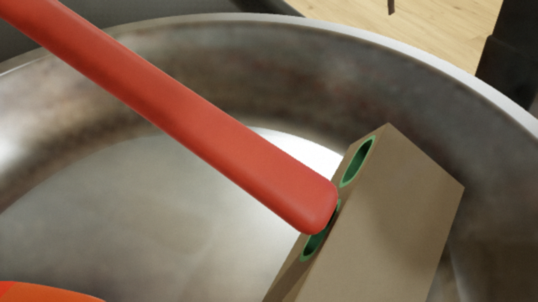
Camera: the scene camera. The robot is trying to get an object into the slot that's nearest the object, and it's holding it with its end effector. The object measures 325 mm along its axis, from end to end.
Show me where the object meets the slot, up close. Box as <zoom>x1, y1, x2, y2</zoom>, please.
<zoom>170, 2, 470, 302</zoom>
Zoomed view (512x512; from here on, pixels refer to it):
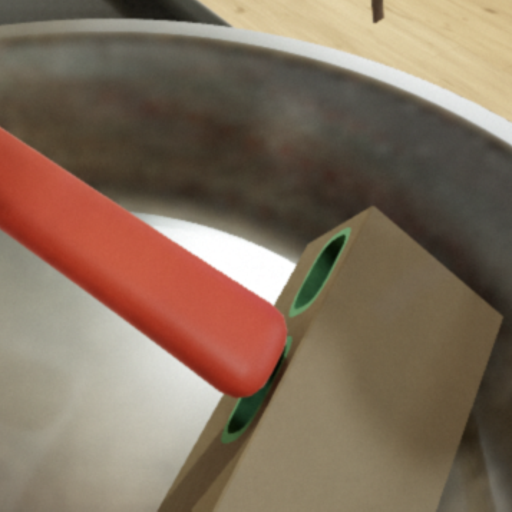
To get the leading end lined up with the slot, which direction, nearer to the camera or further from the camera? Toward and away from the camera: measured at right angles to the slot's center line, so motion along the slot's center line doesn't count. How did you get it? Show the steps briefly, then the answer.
Leading end at (272, 364), slot at (257, 387)
Gap along the axis ≈ 2.3 mm
Pushed straight in, it lands at (281, 372)
Its miss has a component of 9.6 px nearer to the camera
Scale that way ≈ 1.78 px/mm
Offset = 9.6 / 1.78 = 5.4 mm
So: further
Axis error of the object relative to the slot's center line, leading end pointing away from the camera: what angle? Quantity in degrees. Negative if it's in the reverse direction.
-5
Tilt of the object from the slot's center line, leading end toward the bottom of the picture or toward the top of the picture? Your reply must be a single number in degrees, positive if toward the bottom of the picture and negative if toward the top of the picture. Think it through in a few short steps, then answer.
Leading end at (272, 364)
50 mm back along its center line: (50, 211)
If it were straight, that would be at (60, 195)
The difference has a component of 19.0 px toward the bottom of the picture
At about 5.53 px/mm, that's 19.0 / 5.53 = 3.4 mm
Its rear end leans asin(3.4 / 50) = 4° that way, so its leading end points toward the top of the picture
So: -4
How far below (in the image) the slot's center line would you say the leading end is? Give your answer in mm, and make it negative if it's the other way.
-5.2
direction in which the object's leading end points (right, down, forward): [0.82, 0.57, 0.04]
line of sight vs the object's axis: 76 deg
